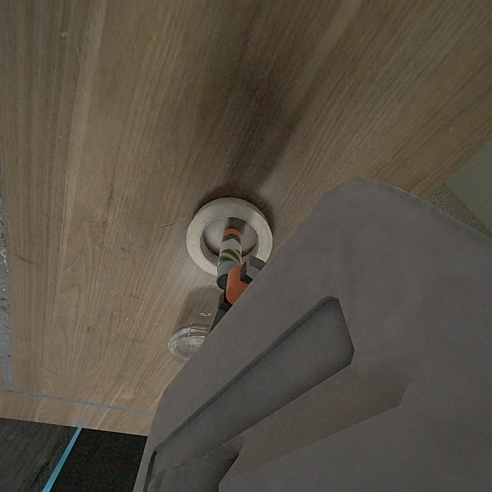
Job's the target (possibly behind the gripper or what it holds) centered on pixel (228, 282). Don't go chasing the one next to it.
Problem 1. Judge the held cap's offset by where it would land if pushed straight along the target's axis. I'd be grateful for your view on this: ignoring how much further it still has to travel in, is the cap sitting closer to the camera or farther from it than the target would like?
closer

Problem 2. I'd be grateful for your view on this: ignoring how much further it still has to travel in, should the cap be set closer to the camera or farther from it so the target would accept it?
farther

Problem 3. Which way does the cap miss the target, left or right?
right

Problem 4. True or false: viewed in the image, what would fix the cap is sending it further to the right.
False

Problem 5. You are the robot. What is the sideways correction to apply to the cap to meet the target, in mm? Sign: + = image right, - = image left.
-13 mm
